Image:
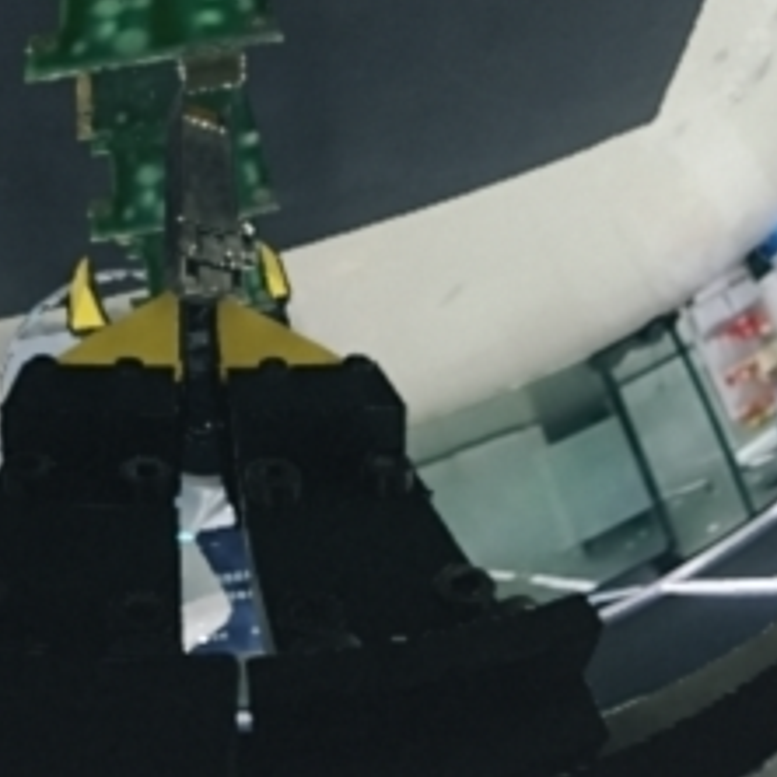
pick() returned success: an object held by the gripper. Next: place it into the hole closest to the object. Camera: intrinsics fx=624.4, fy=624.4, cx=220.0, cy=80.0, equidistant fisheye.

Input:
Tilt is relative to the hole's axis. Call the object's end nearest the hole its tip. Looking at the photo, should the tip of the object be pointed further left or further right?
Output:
It should be pointed further left.
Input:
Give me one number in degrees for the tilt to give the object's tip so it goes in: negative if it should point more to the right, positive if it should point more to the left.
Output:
+7°
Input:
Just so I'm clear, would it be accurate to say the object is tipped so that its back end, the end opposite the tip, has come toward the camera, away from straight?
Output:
Yes
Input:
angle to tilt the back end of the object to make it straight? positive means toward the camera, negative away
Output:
-6°
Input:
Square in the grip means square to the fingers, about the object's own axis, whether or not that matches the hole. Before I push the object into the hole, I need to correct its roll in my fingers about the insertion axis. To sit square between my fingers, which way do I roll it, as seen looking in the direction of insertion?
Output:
Counterclockwise
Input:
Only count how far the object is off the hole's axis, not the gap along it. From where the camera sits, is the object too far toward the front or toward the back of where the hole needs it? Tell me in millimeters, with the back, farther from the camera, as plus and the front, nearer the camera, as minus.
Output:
+5 mm
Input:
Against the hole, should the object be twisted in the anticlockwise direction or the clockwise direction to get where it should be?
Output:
anticlockwise
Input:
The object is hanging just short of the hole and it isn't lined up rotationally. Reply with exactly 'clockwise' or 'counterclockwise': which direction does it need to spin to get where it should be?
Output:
counterclockwise
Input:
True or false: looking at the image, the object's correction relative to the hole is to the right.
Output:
True
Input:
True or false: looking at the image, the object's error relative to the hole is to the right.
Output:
False
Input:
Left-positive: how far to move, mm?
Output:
-5 mm
